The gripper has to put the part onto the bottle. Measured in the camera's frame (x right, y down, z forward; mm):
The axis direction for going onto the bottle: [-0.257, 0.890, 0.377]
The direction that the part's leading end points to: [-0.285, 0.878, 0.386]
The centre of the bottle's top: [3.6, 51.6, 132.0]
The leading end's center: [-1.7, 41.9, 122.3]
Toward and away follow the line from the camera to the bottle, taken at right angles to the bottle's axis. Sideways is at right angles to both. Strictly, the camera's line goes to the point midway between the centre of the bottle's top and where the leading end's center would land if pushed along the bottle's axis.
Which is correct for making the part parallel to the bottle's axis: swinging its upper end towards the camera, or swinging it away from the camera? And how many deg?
0°
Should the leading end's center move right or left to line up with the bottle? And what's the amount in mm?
Right, 6.8 mm
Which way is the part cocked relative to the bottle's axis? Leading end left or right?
Left
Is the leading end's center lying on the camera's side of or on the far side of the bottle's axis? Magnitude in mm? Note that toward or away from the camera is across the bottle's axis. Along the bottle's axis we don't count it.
Camera's side, 7.1 mm
